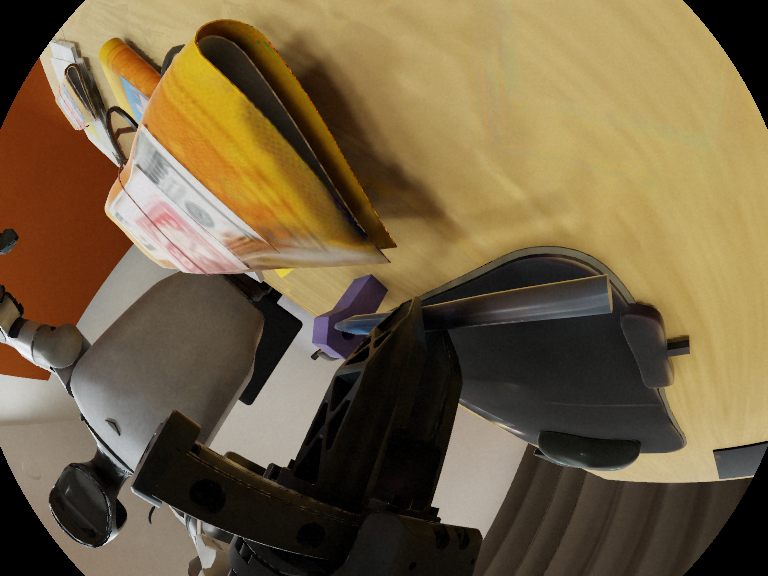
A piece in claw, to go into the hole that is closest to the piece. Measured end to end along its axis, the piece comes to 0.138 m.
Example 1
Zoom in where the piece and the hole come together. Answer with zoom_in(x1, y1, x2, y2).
zoom_in(290, 260, 390, 360)
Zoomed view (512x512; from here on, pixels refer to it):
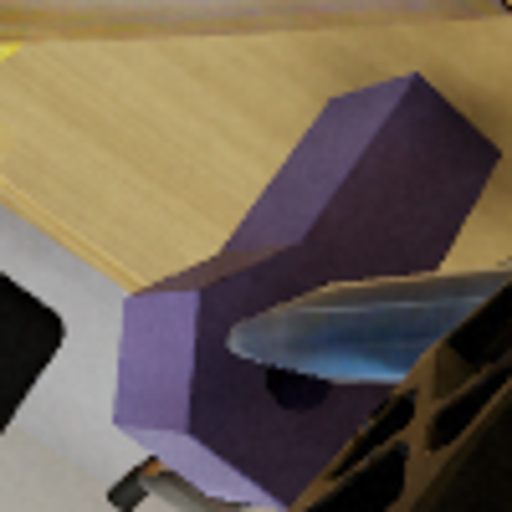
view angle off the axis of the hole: 28°
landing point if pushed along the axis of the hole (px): (237, 340)
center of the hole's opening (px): (299, 373)
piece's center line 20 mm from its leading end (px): (334, 331)
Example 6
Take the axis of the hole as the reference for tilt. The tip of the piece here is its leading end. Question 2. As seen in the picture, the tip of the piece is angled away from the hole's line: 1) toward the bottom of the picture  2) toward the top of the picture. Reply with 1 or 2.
1
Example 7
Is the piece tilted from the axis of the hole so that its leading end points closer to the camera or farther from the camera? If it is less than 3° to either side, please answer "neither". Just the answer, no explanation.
neither
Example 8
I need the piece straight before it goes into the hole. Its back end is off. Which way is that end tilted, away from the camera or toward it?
Away from the camera.
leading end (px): (243, 339)
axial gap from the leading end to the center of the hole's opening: 1.6 mm
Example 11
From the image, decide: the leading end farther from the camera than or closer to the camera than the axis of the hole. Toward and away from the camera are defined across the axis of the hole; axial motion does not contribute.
closer
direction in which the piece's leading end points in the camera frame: [-0.61, 0.16, 0.78]
